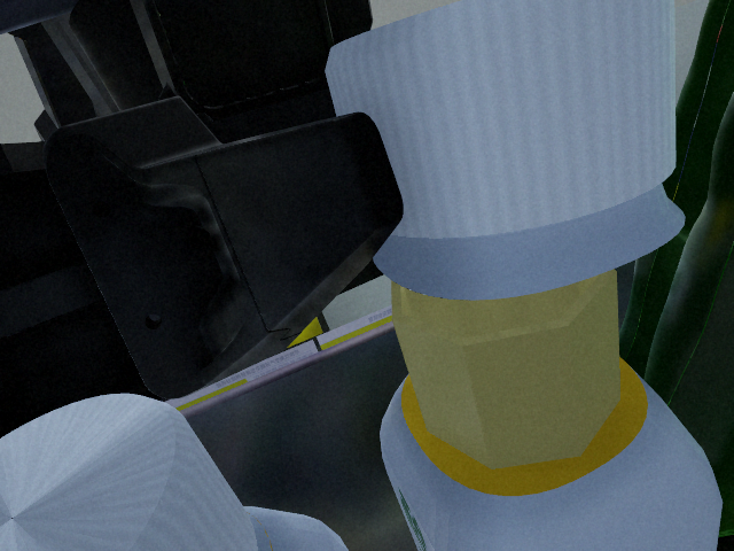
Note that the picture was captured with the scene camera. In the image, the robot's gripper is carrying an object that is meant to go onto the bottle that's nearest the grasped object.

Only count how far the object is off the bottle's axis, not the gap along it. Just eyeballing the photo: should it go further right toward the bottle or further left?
It should go further left.
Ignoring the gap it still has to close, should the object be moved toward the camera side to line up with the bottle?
No
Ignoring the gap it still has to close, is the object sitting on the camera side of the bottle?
Yes
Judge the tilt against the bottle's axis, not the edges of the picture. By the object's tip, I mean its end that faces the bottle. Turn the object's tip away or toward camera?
away
